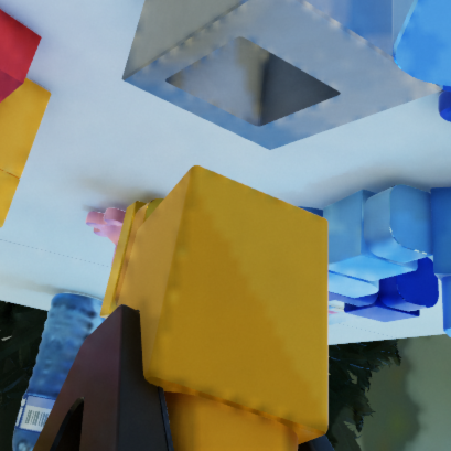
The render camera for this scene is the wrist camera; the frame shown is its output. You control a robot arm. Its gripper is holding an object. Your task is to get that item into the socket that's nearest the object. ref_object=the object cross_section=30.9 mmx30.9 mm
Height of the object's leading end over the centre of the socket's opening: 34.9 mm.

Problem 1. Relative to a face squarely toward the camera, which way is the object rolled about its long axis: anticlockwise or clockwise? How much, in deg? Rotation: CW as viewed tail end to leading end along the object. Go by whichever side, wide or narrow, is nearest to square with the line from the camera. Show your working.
Across its leading end, its midline runs from (162, 199) to (290, 250)
Square to the camera, that would run from (156, 214) to (300, 236)
So it's rolled about 23° clockwise
Final answer: clockwise, 23 degrees
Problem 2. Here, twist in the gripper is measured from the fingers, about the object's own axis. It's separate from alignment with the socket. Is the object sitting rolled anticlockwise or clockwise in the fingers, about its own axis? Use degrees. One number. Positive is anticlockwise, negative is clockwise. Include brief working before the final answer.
Across its leading end, its midline runs from (162, 199) to (290, 250)
Square in the fingers, that would run from (168, 193) to (283, 254)
So it's rolled about 10° anticlockwise
Final answer: 10
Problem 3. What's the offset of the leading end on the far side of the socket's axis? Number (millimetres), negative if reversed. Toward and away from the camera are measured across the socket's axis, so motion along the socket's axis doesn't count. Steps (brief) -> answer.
Leading end at (228, 225), socket at (250, 86)
Gap along the axis ≈ 34.9 mm
Pushed straight in, it lands at (250, 83)
Its miss has a component of 3.8 px nearer to the camera
Scale that way ≈ 1.98 px/mm
Offset = 3.8 / 1.98 = 1.9 mm
Final answer: -1.9
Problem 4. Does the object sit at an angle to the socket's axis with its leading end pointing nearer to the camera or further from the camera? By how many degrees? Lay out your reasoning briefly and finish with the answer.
If it were straight, the object would be seen about 74° from end-on
It's seen about 59° from end-on
Its tail end leans 74 - 59 = 15° nearer to the camera, so its leading end points further from the camera
Final answer: further, 15 degrees
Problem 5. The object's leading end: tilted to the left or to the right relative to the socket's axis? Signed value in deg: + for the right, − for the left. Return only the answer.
-1
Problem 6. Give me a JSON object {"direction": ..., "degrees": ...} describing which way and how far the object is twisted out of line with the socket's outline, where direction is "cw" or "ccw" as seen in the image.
{"direction": "ccw", "degrees": 12}
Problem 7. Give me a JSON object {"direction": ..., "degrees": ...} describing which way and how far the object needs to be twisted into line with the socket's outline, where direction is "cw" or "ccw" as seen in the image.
{"direction": "cw", "degrees": 12}
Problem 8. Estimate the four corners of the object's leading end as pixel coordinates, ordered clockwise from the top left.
(194, 162), (330, 219), (256, 277), (135, 231)
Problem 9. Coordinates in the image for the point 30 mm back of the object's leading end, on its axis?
(206, 379)
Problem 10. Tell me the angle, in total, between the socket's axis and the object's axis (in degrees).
15 degrees
